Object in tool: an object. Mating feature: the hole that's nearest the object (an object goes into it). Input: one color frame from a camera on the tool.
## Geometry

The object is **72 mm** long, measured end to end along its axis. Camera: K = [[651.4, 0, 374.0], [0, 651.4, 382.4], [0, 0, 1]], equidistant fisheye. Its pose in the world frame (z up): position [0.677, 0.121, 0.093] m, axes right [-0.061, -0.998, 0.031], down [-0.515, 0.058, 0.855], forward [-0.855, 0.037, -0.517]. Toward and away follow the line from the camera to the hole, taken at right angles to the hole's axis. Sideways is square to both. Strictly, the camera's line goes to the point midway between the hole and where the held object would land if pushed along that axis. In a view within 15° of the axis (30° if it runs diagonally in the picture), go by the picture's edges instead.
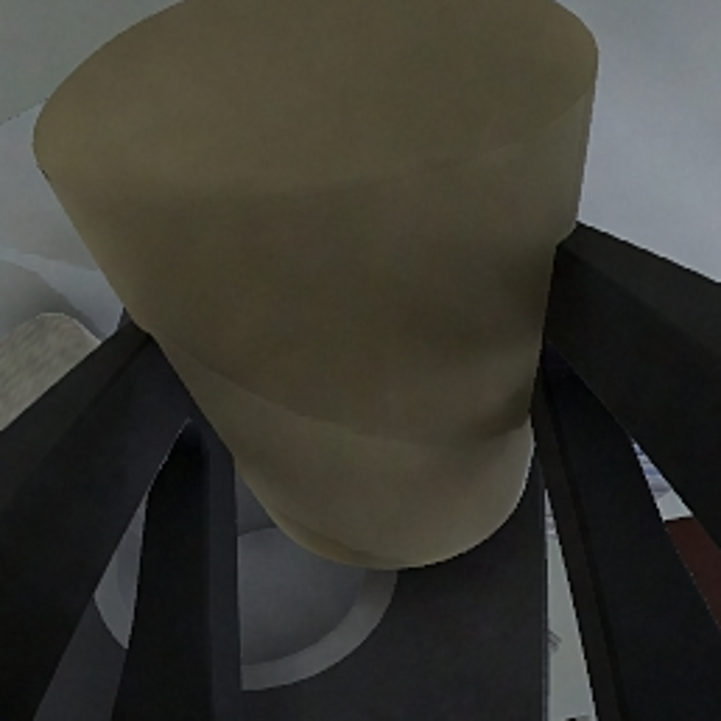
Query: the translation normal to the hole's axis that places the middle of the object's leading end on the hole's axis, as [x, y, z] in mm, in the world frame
[-0.8, 27.5, 11.8]
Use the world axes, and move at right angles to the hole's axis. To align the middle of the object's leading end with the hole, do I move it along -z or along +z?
+z
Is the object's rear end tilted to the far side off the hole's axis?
yes
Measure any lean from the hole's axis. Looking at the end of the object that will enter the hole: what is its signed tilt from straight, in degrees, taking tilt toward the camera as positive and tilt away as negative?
2°
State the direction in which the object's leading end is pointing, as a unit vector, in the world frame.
[-1.00, -0.05, 0.03]
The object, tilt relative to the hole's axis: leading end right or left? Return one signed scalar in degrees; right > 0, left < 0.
0
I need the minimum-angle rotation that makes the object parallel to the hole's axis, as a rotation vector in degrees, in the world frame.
[0, -2, -1]
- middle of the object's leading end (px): [392, 468]
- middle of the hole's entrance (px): [234, 561]
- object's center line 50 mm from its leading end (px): [345, 242]
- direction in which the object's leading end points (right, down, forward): [0.11, 0.53, 0.84]
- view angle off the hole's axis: 23 deg
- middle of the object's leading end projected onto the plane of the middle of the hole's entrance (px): [395, 487]
